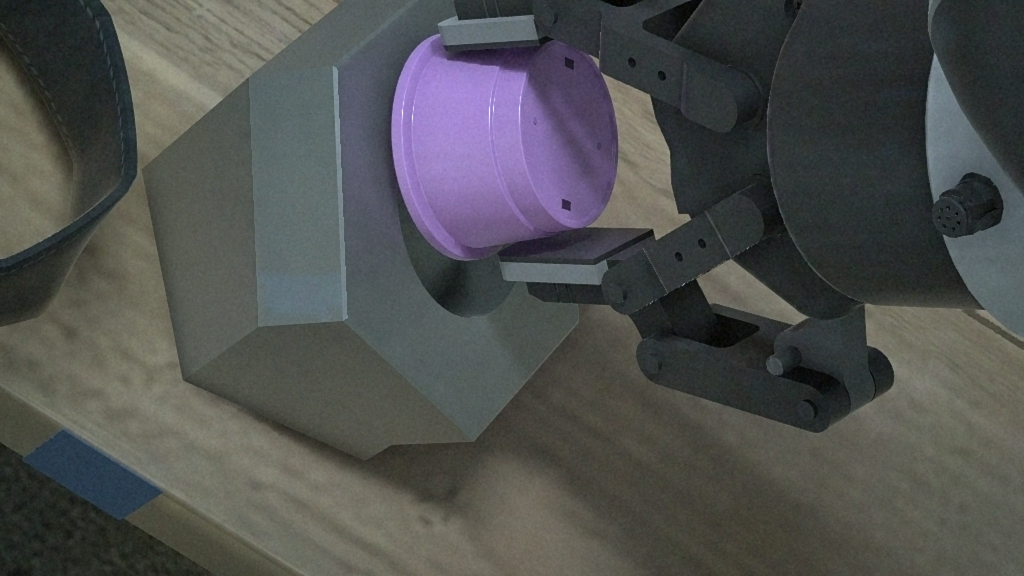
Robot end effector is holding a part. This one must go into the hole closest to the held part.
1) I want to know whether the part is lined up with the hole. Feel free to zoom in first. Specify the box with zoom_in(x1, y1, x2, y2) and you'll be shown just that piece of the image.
zoom_in(200, 0, 680, 480)
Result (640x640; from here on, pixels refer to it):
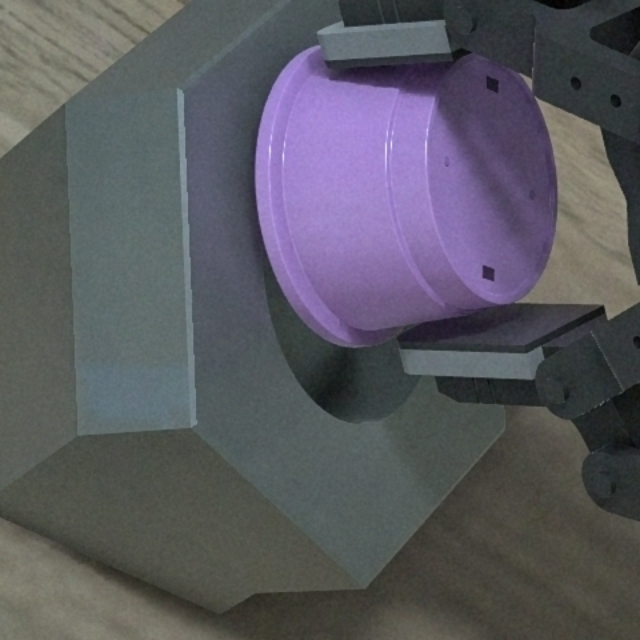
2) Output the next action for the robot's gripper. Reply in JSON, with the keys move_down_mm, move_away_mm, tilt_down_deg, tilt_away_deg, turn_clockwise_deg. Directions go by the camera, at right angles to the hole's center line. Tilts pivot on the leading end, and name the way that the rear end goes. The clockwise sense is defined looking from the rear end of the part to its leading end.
{"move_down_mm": 14.2, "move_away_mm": 7.9, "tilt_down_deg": 0, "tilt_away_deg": -1, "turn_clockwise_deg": 0}
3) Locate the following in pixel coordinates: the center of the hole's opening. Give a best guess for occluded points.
(353, 269)
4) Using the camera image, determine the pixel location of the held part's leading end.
(341, 196)
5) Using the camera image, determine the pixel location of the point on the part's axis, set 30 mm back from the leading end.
(475, 180)
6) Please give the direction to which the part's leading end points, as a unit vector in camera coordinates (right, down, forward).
[-0.84, 0.07, 0.53]
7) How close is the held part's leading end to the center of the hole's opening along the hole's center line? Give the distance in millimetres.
4.4 mm
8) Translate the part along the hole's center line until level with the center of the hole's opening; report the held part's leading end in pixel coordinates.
(323, 198)
